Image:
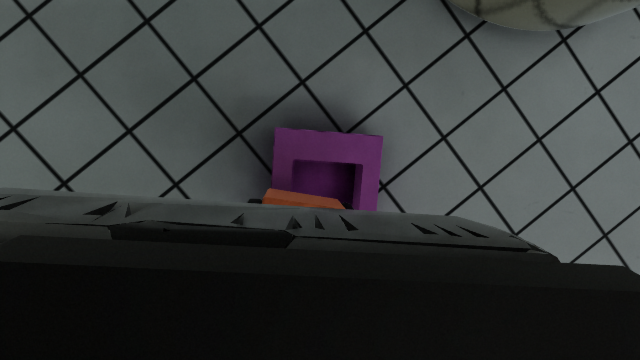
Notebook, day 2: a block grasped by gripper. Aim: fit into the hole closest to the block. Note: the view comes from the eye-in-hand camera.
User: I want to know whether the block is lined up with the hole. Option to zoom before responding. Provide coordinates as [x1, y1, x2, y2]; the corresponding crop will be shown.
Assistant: [200, 130, 430, 360]
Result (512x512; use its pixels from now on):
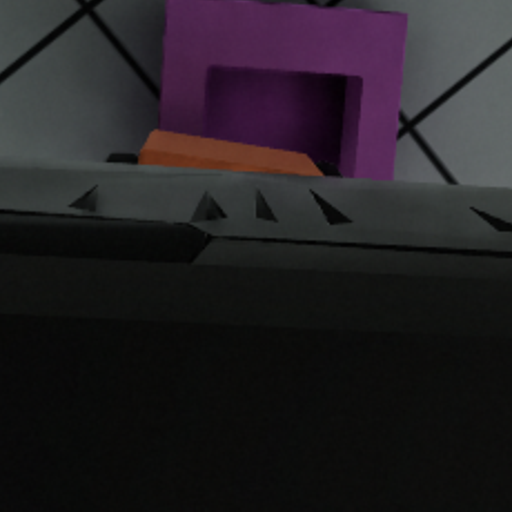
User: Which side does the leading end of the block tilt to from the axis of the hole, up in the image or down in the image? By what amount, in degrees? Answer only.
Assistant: down, 1 degree
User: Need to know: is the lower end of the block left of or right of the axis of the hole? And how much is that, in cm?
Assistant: left, 1.47 cm
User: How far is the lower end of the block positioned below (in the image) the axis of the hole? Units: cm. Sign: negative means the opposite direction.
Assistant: 1.36
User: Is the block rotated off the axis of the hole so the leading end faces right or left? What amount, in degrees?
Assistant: right, 1 degree
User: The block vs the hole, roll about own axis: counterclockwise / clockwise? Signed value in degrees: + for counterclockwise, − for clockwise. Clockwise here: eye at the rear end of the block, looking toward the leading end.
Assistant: -5
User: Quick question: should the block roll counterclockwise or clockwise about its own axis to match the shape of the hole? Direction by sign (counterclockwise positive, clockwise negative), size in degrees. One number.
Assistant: 5
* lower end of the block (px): x=217, y=216
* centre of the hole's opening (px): x=279, y=146
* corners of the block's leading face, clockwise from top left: x=151, y=128, x=308, y=153, x=282, y=302, x=126, y=279
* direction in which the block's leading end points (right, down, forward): [-0.07, -0.09, 0.99]
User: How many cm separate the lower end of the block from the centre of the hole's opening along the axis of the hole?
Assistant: Can't tell exactly from nearly end-on: probably 0.20 to 2.30 cm. A side view would settle it.
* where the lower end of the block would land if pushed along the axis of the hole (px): x=216, y=206
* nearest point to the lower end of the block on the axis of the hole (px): x=284, y=153
